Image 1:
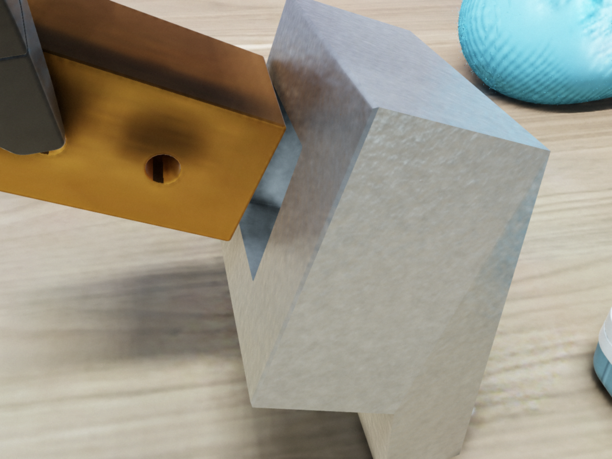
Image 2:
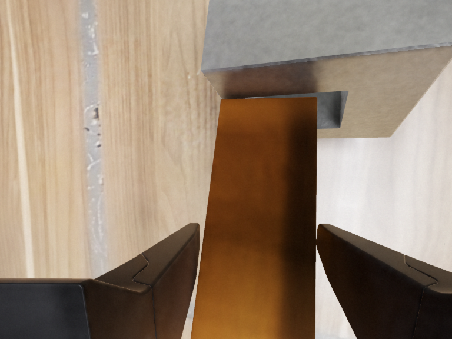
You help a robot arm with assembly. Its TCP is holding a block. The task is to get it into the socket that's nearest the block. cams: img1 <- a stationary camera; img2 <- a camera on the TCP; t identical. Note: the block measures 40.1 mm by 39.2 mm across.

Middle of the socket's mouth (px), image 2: (296, 114)

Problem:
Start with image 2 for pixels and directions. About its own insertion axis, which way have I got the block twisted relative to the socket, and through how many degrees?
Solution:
Clockwise, through 6 degrees.
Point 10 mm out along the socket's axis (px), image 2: (296, 134)

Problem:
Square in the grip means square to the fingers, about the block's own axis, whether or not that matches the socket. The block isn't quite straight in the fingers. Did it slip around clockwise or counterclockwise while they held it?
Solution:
It slipped around counterclockwise, 12 degrees.
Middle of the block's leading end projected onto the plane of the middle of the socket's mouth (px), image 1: (257, 149)
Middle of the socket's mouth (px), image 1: (262, 177)
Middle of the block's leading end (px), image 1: (247, 147)

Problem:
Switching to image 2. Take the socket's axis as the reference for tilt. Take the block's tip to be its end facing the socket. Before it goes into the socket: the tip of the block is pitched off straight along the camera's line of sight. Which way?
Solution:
Away from the lens
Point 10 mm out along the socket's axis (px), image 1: (227, 170)
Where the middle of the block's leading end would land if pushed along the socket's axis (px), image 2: (269, 113)
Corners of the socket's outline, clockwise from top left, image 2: (244, 97), (348, 90), (340, 128), (262, 130)
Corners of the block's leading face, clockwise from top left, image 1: (264, 55), (288, 127), (230, 242), (217, 161)
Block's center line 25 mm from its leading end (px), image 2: (266, 168)
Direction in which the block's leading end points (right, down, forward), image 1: [0.88, 0.21, 0.42]
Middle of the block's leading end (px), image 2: (269, 119)

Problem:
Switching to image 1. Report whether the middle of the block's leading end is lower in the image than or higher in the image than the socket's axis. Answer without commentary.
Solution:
Higher

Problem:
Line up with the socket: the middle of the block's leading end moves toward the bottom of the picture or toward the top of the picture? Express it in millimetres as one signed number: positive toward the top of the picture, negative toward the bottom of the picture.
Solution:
-7.5
